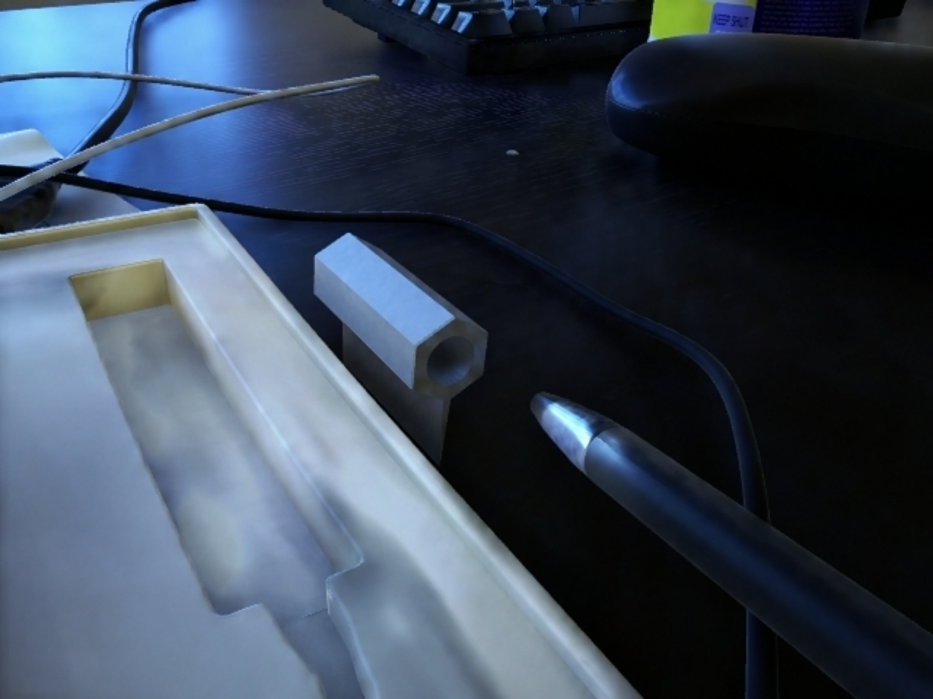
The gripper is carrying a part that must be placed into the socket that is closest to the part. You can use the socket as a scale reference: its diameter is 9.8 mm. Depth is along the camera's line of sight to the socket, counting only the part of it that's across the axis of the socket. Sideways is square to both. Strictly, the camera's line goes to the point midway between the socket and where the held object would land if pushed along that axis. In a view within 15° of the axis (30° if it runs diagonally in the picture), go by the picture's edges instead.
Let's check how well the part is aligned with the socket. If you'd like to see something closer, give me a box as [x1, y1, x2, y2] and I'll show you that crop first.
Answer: [350, 250, 640, 540]
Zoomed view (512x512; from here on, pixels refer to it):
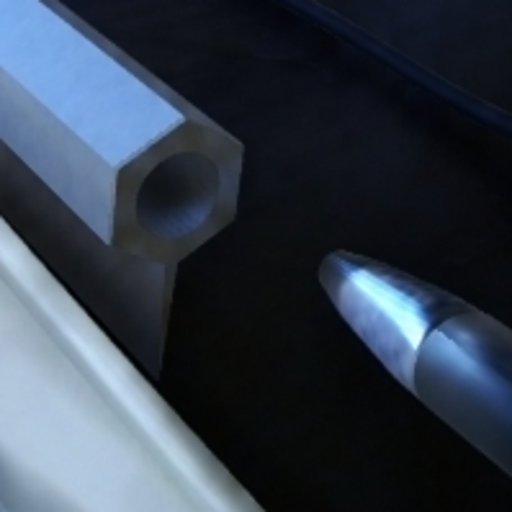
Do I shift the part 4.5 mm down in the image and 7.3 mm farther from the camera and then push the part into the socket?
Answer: Not yet. That move goes the wrong way. Tilt the part's tail end 13 deg farther from the camera, pivoting on its leading end. Move the part 4.5 mm down in the image and 7.3 mm closer to the camera. Then slide it straight in.
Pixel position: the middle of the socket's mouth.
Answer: (178, 195)
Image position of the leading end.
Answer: (336, 270)
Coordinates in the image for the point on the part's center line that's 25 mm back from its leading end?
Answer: (482, 379)
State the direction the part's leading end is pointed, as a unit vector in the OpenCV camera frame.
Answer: [-0.39, -0.30, 0.87]
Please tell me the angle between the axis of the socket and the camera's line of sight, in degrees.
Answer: 43 deg
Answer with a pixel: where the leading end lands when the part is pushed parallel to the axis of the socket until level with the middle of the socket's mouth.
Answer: (246, 195)
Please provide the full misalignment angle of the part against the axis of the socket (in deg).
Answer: 14 deg
